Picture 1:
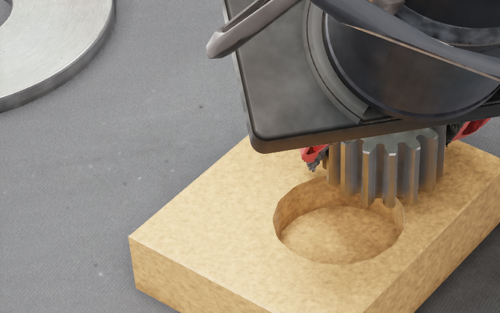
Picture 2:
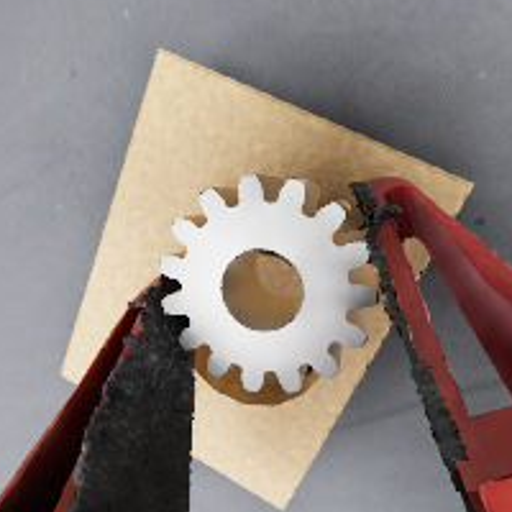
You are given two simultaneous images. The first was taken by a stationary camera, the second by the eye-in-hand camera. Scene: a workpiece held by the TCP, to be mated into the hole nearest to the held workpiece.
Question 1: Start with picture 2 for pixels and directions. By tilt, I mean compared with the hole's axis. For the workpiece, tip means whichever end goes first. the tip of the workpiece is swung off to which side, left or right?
left
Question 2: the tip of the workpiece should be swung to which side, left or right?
right
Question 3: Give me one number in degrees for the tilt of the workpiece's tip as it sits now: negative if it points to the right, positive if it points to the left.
+2°
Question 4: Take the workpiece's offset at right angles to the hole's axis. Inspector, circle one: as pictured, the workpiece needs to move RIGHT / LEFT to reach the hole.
Left
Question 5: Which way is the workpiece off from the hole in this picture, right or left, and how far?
Right, 11.8 mm
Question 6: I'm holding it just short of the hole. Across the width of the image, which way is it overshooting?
To the right.
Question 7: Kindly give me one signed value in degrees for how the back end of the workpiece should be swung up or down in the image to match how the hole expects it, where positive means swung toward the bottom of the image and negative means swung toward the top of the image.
-2°
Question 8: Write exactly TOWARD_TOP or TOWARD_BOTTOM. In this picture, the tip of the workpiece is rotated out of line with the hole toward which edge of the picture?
TOWARD_TOP
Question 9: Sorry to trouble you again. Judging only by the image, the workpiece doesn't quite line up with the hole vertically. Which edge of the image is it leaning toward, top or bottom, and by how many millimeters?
Top, 20.4 mm
